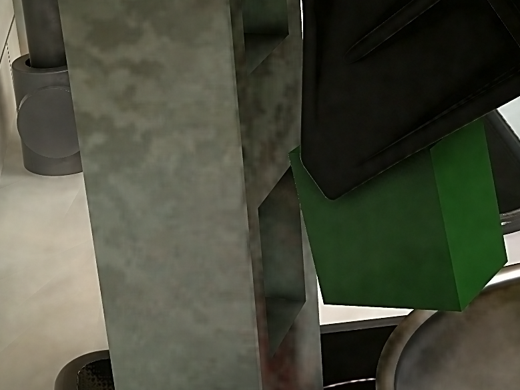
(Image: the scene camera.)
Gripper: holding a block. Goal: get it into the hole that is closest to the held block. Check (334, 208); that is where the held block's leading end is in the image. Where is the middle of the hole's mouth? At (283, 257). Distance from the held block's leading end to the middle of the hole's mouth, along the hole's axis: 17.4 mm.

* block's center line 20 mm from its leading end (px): (406, 208)
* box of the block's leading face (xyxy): [287, 114, 375, 304]
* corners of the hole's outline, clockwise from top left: (296, 157), (306, 301), (270, 360), (257, 208)
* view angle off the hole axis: 72 degrees
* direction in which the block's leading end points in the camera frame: [-0.83, -0.01, 0.55]
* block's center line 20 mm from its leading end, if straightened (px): (415, 214)
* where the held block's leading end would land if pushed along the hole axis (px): (266, 202)
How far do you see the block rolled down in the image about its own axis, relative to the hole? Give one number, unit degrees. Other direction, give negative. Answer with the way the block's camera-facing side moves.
-2
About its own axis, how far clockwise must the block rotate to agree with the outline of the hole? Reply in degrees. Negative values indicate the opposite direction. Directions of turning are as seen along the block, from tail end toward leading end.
-2
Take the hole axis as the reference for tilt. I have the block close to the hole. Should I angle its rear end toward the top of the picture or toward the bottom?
Bottom
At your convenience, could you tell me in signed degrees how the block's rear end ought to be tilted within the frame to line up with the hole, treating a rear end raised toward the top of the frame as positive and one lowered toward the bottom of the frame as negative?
-3°
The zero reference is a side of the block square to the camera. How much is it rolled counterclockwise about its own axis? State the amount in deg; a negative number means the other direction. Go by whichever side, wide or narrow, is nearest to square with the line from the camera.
23
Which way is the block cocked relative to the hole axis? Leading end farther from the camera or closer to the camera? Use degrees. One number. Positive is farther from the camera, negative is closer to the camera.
17
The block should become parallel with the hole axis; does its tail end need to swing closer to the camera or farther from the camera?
farther
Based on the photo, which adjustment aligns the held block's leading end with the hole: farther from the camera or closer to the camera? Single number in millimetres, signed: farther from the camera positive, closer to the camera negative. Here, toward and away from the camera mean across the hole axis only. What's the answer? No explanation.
18
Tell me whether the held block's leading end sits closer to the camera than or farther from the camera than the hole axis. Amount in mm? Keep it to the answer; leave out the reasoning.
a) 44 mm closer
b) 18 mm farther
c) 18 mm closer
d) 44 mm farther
c
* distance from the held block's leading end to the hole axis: 22 mm
